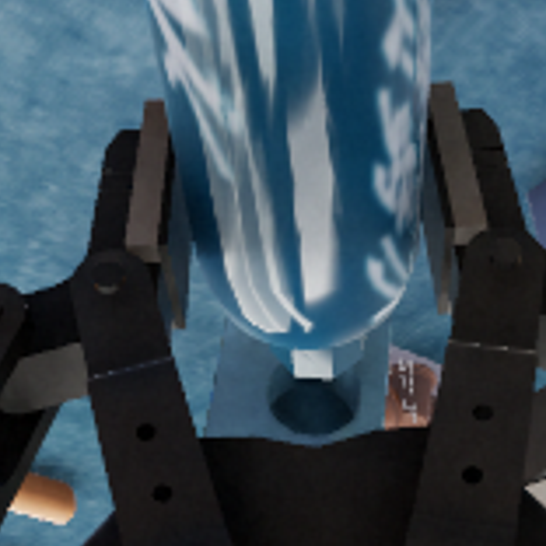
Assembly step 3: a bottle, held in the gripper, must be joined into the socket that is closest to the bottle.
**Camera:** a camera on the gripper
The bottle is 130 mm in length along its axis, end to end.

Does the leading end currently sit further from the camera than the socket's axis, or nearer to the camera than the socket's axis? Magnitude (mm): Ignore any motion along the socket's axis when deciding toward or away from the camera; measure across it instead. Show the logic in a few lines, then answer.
Leading end at [318, 338], socket at [314, 392]
Gap along the axis ≈ 19.0 mm
Pushed straight in, it lands at [312, 380]
Its miss has a component of 12.2 px further from the camera
Scale that way ≈ 3.65 px/mm
Offset = 12.2 / 3.65 = 3.3 mm
Final answer: Further, 3.3 mm
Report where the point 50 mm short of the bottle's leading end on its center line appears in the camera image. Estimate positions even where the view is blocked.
[308, 199]
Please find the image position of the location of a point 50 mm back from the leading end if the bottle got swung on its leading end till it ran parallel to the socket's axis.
[337, 194]
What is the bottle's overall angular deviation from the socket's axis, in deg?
6°
